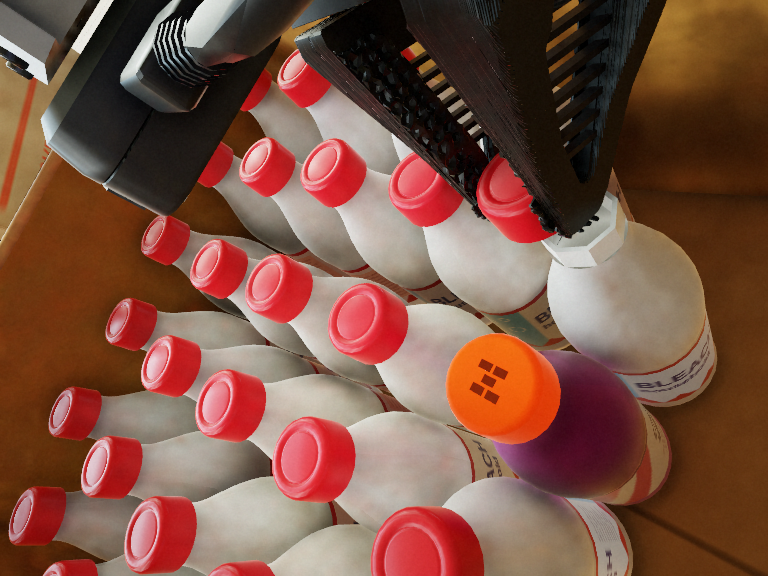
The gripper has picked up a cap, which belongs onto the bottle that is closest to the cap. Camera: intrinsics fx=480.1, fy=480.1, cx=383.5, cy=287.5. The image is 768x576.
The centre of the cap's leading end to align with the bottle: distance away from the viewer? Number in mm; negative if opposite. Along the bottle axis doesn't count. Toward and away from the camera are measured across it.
-10
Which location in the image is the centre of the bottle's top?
x=575, y=217
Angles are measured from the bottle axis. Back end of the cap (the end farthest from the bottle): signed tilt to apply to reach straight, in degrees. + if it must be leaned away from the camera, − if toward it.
-8°
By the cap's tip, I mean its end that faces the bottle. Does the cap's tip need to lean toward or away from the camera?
It needs to lean away from the camera.
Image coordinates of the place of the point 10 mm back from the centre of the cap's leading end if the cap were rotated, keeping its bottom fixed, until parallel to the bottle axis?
x=528, y=184
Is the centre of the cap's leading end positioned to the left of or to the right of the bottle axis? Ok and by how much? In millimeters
6 mm left
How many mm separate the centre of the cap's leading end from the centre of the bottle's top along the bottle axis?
3 mm
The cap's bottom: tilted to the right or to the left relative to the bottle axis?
right
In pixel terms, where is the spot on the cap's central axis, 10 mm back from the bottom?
x=523, y=182
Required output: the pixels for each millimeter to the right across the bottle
3.7
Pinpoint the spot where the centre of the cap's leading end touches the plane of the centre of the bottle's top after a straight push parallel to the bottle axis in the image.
x=542, y=206
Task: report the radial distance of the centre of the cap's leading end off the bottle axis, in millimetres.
11
